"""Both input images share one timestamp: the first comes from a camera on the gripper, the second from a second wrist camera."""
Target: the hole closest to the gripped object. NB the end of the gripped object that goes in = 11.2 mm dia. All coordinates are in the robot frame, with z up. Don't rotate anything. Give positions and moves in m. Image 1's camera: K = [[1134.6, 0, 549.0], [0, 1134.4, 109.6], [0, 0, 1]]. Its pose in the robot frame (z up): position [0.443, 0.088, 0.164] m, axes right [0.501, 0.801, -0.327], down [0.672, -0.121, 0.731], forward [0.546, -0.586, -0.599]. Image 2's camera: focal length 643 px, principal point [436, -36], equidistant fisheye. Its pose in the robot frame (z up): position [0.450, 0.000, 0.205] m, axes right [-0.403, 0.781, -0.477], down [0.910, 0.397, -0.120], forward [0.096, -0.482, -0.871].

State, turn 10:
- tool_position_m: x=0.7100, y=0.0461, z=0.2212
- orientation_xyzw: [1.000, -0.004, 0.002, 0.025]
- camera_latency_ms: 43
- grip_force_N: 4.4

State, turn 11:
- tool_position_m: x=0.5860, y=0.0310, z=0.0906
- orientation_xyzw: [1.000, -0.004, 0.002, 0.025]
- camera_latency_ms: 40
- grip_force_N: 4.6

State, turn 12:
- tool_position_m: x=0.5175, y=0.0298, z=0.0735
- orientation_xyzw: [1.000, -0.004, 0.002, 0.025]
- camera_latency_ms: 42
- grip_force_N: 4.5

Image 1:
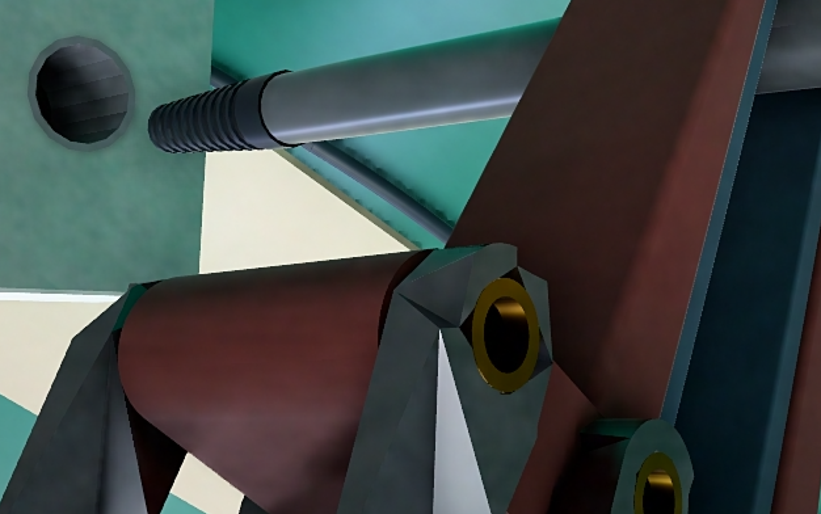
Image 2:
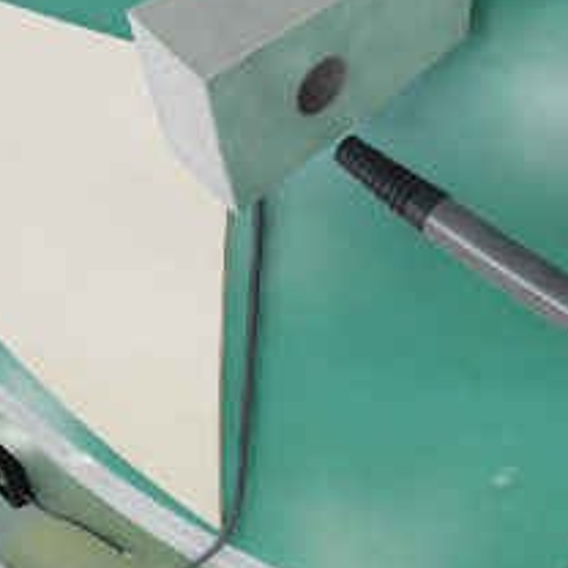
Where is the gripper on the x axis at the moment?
0.5175
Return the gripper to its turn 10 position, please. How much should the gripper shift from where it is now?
x=0.1925, y=0.0163, z=0.1477
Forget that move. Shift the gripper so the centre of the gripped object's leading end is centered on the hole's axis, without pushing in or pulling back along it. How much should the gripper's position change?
x=-0.0096, y=0.0000, z=-0.0017
